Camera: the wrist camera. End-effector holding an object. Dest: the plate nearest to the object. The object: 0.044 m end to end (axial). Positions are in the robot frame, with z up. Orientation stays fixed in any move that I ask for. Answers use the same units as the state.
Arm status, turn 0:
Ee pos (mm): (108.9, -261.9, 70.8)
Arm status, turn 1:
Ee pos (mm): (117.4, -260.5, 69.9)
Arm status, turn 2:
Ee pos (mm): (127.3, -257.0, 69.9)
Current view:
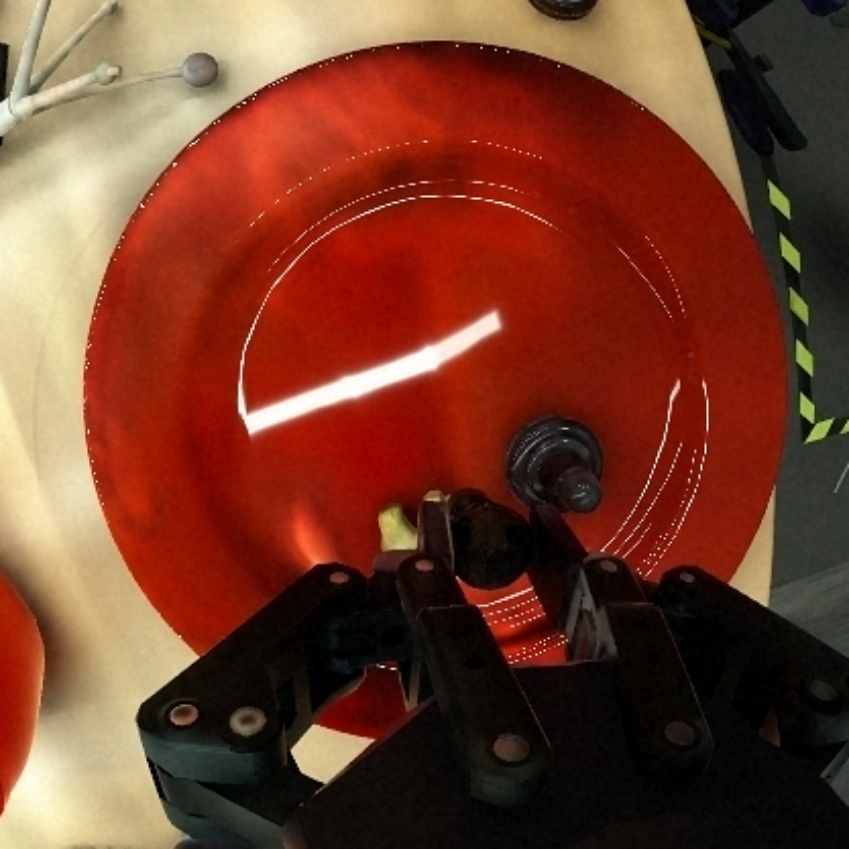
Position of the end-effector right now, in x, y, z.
(127.3, -257.0, 69.9)
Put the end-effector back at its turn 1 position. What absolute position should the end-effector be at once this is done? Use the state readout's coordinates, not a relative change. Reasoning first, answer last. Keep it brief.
Now at (127.3, -257.0, 69.9)
Move by (-9.9, -3.5, 0.0)
x: 127.3 - 9.9 = 117.4
y: -257.0 - 3.5 = -260.5
z: 69.9 + 0.0 = 69.9
Answer: (117.4, -260.5, 69.9)
